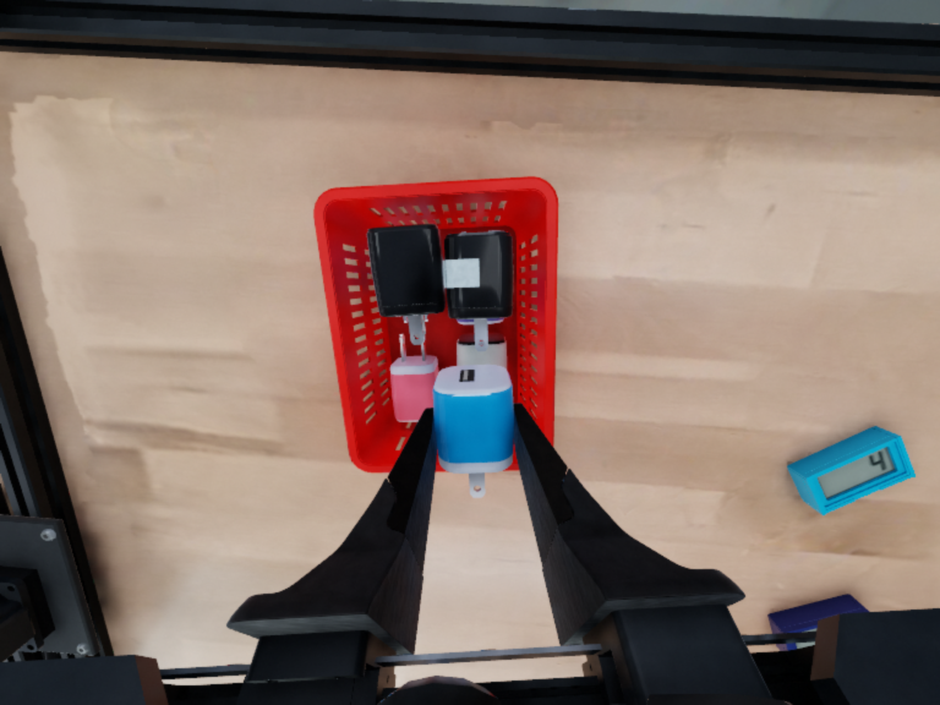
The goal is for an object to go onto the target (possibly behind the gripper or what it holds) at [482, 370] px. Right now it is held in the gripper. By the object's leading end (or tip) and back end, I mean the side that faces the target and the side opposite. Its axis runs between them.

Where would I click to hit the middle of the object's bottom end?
(474, 398)
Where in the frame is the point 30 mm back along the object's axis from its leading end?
(474, 434)
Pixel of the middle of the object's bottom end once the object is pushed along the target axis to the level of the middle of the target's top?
(476, 371)
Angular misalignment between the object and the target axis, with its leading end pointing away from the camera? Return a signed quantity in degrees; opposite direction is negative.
-3
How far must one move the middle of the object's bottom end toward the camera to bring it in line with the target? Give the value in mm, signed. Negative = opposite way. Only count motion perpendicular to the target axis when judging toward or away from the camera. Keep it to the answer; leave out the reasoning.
1
